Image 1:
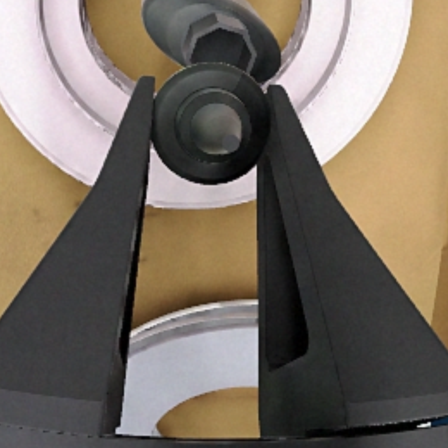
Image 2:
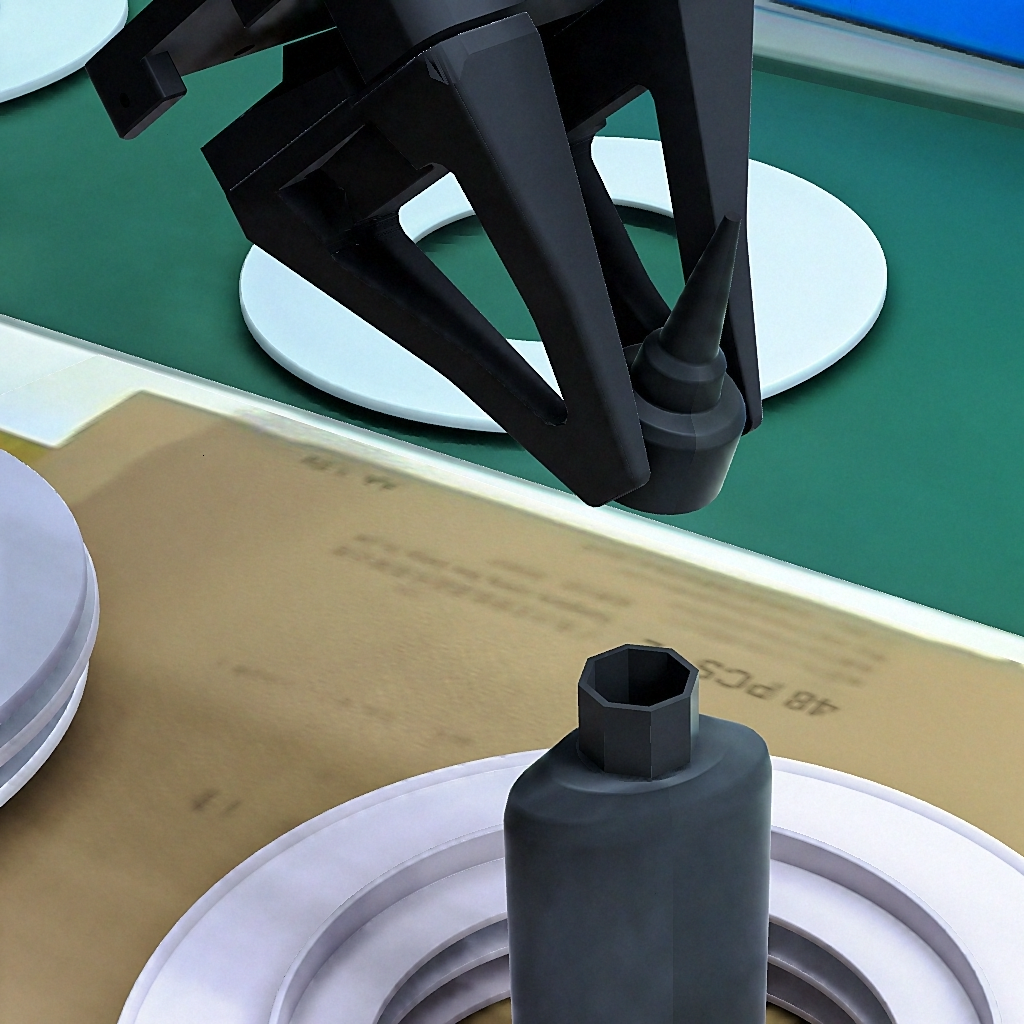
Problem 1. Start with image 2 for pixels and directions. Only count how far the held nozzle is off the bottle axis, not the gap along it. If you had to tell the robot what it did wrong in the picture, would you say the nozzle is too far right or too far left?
I'd say it's too far right.

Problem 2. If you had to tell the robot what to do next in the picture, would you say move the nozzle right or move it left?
I'd say move it left.

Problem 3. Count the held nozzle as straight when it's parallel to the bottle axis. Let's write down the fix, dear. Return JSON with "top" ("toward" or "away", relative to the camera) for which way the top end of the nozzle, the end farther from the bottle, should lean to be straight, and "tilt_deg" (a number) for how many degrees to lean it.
{"top": "away", "tilt_deg": 10.7}

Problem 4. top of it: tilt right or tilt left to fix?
left

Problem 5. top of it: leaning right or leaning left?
right

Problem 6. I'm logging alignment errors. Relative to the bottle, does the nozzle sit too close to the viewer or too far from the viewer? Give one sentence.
It sits too far from the viewer.

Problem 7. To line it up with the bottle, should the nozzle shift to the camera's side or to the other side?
the camera's side
